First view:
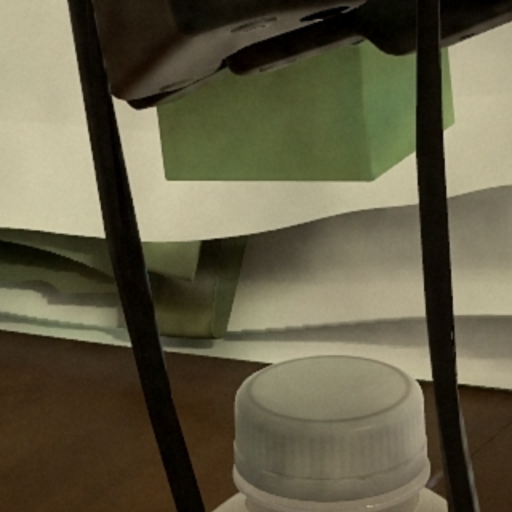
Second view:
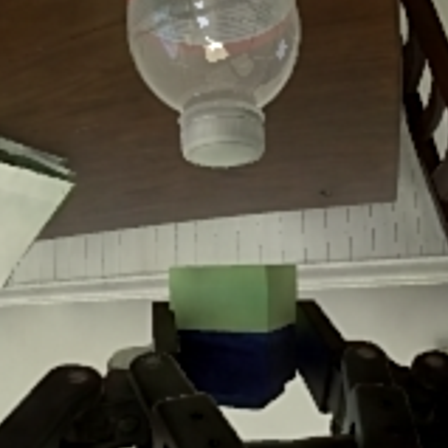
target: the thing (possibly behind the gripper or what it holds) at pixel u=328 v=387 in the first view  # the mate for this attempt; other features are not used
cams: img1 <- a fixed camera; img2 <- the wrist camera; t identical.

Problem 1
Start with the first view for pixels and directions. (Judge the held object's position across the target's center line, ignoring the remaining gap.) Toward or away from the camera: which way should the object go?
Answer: Away from the camera
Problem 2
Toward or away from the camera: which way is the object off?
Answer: Toward the camera
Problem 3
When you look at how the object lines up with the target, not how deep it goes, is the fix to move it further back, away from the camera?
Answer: Yes
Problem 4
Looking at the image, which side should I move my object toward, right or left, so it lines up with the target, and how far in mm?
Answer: Right, 1 mm
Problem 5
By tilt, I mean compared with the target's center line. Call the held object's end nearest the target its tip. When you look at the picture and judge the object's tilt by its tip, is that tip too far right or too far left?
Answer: The tip is too far right.
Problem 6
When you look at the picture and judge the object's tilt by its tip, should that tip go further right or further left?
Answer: The tip should go further left.
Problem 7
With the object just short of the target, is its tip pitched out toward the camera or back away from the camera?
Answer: Out toward the camera
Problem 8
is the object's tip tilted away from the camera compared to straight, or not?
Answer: no
